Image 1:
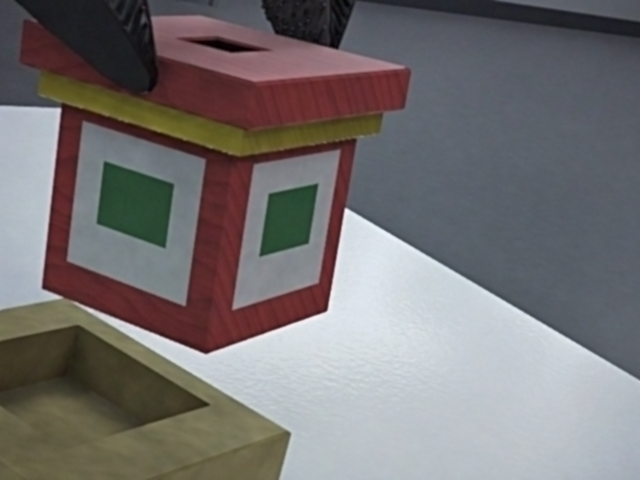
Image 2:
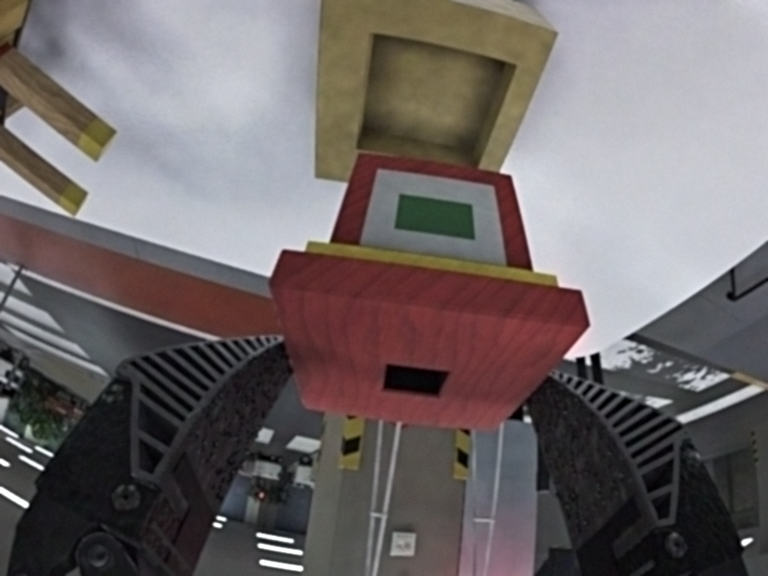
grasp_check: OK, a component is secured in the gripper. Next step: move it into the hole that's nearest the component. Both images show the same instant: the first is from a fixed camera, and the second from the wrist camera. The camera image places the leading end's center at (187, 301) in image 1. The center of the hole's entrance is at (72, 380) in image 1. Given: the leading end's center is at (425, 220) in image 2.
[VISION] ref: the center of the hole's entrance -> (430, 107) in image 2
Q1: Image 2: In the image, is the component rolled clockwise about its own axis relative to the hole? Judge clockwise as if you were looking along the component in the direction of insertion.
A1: no

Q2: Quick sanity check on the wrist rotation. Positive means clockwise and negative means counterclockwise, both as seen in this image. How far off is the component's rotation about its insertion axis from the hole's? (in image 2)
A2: -4°

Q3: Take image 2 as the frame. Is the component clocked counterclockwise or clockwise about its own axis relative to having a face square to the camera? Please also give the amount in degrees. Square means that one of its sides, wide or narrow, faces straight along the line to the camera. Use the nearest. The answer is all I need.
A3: 6 degrees clockwise

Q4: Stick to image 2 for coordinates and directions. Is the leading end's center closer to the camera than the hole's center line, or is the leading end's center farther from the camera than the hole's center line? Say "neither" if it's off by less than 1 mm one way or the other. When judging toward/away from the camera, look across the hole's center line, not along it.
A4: farther

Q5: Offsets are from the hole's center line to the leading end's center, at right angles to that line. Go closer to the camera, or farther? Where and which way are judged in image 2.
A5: Closer.

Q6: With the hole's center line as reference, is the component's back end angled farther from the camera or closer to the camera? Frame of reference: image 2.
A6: closer

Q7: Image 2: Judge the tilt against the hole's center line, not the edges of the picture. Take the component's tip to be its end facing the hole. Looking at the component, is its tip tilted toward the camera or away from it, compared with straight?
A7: away
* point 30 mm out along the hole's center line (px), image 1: (92, 282)
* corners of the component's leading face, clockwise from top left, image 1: (39, 289), (172, 256), (328, 312), (206, 356)
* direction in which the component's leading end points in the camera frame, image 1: [-0.16, 0.95, 0.27]
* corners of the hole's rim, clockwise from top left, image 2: (369, 32), (517, 64), (476, 172), (355, 149)
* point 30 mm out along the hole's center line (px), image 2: (428, 148)
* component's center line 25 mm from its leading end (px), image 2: (422, 267)
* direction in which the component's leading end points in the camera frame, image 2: [0.12, -0.77, 0.63]
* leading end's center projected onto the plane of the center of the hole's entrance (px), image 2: (428, 164)
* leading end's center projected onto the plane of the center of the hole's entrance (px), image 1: (159, 423)
